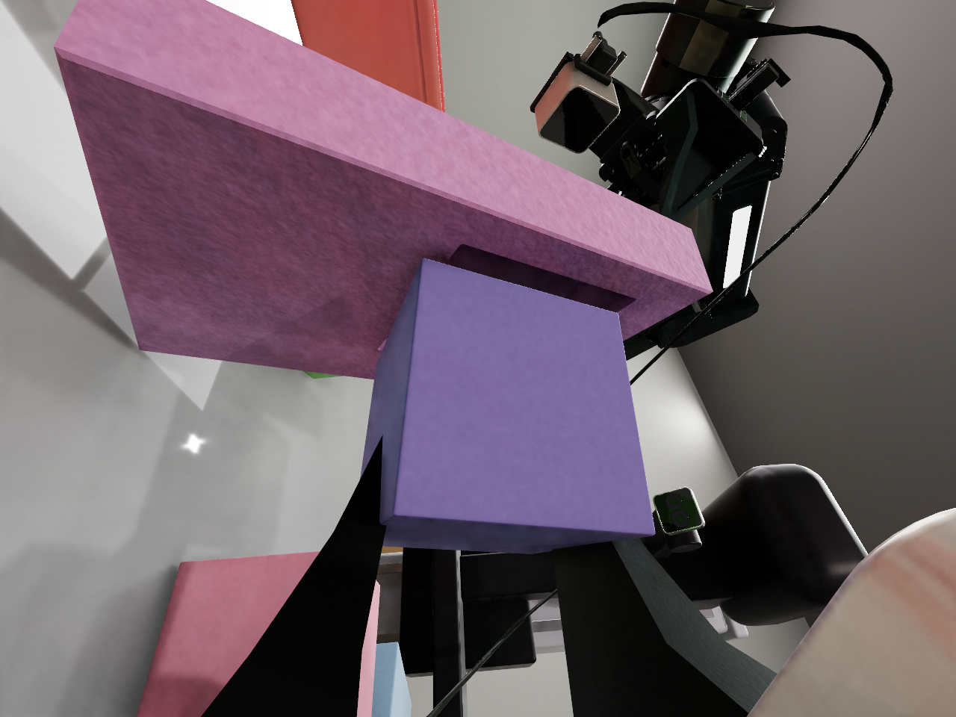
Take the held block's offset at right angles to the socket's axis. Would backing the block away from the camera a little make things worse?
No
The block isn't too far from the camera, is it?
No, it isn't.
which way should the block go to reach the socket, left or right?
right
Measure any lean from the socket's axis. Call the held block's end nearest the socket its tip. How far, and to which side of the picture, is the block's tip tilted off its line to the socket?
5° to the right
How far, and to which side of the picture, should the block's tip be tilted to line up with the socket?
5° to the left
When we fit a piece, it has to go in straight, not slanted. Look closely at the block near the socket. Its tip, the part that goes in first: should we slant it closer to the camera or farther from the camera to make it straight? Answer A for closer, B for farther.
A
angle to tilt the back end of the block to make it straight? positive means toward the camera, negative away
-5°
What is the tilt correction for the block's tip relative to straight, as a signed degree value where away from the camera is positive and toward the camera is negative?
-5°
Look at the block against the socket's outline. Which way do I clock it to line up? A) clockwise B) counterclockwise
A
